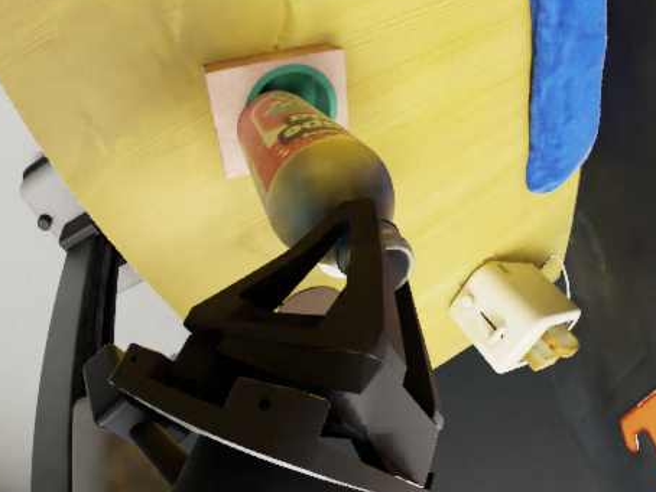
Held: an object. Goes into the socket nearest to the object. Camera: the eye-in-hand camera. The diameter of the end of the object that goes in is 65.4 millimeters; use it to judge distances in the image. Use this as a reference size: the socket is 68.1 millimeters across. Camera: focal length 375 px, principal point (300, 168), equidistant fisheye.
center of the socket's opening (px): (292, 111)

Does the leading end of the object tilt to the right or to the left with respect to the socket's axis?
right

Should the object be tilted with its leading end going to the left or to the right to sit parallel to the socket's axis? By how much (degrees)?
3 deg left
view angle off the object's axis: 20 deg

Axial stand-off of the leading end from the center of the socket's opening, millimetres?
Hard to tell from this far: roughly 0 to 22 mm. A closer look would settle it.
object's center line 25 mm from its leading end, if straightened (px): (284, 140)
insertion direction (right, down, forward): [-0.32, -0.44, 0.84]
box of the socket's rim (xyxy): [252, 72, 330, 148]
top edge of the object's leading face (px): (274, 90)
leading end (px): (276, 128)

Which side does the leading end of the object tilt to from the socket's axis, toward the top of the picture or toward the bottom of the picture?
down

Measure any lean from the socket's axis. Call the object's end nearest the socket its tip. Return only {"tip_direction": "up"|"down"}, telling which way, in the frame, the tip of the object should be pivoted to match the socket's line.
{"tip_direction": "up"}

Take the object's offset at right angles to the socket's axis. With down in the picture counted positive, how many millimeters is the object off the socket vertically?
11.5 mm

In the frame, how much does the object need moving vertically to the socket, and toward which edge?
11.5 mm, toward the top edge
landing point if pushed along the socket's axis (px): (274, 126)
